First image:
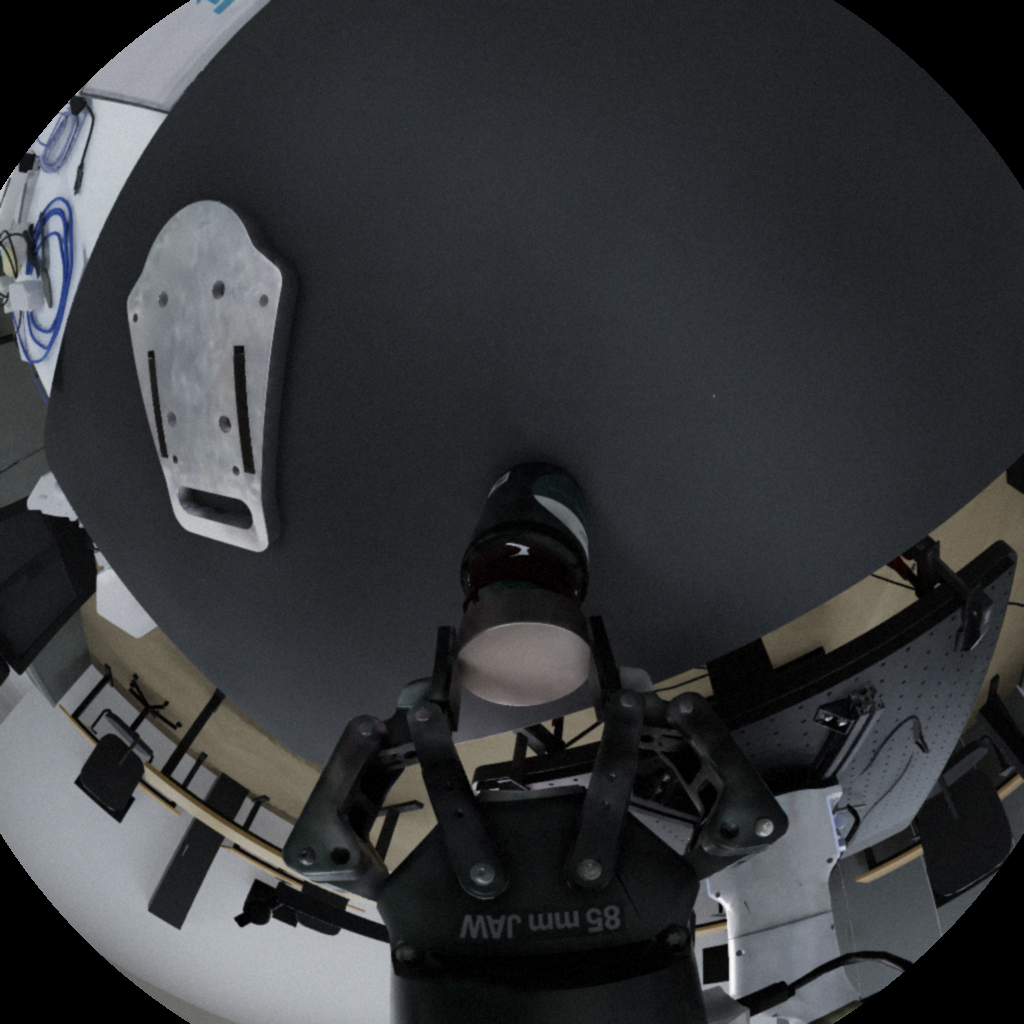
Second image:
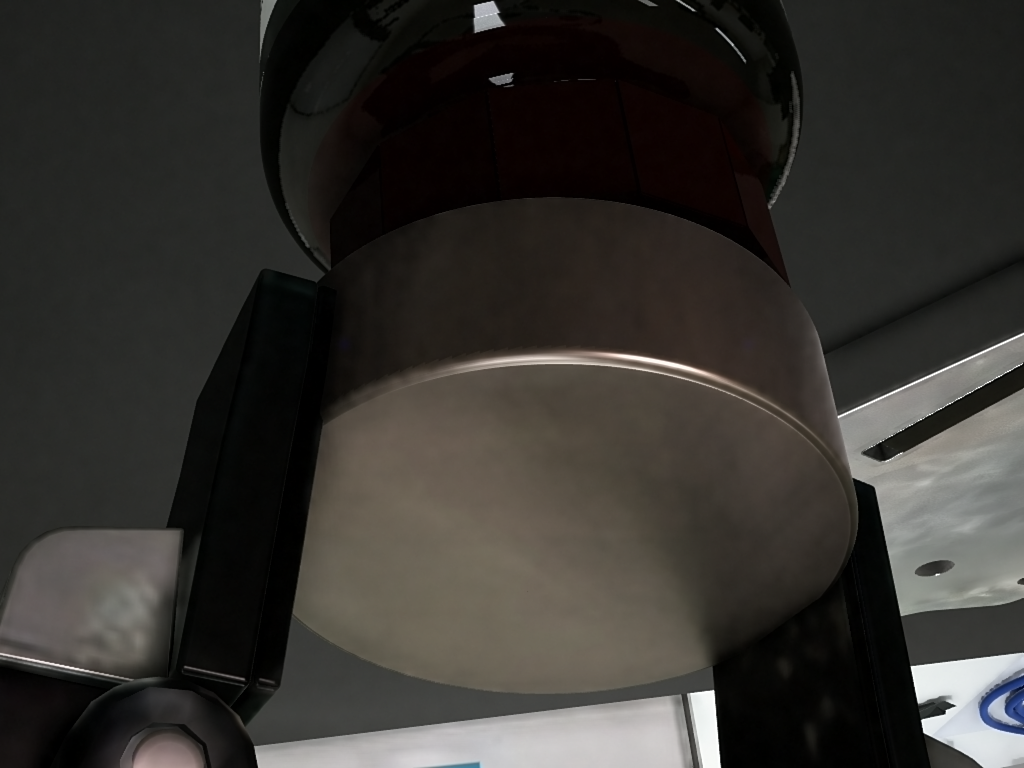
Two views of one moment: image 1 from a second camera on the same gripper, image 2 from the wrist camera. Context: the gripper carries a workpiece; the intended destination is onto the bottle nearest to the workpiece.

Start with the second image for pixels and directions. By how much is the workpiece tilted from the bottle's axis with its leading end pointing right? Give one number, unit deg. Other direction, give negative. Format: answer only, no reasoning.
5
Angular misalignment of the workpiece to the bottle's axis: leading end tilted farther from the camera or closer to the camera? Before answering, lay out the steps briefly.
Leading end at (546, 404)
10 mm back along its center line: (548, 486)
If it were straight, that would be at (559, 493)
The difference has a component of 7.1 px closer to the camera
At about 4.88 px/mm, that's 7.1 / 4.88 = 1.5 mm
Its rear end leans asin(1.5 / 10) = 9° that way, so its leading end points farther from the camera
Answer: farther
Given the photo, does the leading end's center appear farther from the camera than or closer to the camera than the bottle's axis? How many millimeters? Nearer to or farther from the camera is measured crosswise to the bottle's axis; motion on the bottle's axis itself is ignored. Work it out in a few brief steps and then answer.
The second image: leading end at (546, 404), bottle at (563, 346)
The first image: leading end at (523, 635), bottle at (516, 620)
Let g be the gap along the axis, d the offset away from the second image's camera, and s the offset to the right in the second image
s ≈ -2.5 mm
In the second image it looks 5.6 mm out along the axis: 0.83 g + 0.56 d + 0.01 s = 5.6
In the first image it looks 6.1 mm out along the axis: 0.68 g - 0.52 d + 0.52 s = 6.1
Solving: g = 8.7 mm, d = -2.9 mm
Answer: closer, 2.9 mm
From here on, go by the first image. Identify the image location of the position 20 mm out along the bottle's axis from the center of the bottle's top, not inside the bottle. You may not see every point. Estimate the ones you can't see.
(510, 653)
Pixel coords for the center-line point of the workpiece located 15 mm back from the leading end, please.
(524, 663)
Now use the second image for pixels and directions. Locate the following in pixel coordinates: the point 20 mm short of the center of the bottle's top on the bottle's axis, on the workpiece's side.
(588, 515)
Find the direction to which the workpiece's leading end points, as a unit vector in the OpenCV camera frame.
[0.00, -0.76, 0.65]
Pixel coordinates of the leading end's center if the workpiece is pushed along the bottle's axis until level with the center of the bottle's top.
(537, 334)
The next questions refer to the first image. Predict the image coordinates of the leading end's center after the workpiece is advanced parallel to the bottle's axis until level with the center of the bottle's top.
(525, 622)
